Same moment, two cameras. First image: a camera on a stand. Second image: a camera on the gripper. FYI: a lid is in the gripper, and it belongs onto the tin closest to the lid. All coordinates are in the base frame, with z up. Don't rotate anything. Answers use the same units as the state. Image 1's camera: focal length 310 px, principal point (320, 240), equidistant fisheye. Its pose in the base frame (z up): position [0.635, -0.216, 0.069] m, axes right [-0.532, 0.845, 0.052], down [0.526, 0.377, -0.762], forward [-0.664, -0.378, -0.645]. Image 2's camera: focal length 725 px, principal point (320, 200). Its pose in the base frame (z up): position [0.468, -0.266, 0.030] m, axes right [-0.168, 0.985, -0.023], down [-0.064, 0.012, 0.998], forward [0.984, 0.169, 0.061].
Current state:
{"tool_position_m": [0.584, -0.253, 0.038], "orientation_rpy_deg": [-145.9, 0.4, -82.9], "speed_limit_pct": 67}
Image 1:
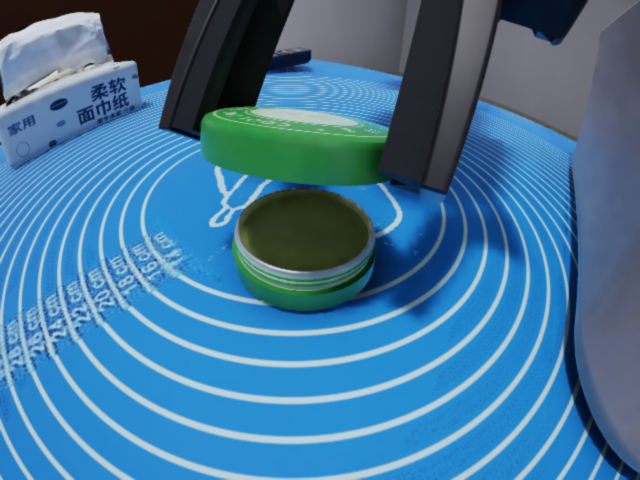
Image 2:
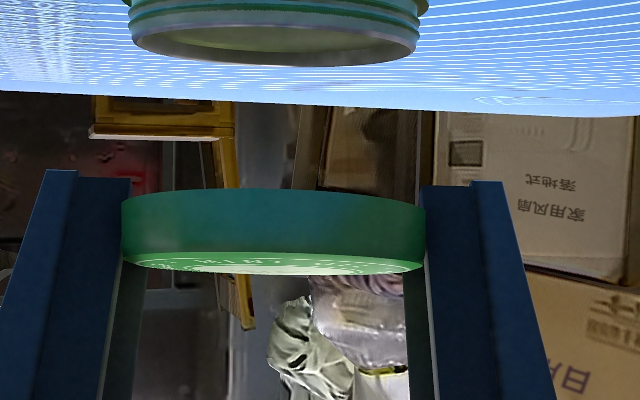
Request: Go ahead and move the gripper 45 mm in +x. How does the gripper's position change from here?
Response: [0.045, 0.000, 0.000]
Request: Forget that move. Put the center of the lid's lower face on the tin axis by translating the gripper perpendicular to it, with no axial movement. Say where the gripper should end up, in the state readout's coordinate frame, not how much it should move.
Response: [0.579, -0.254, 0.038]
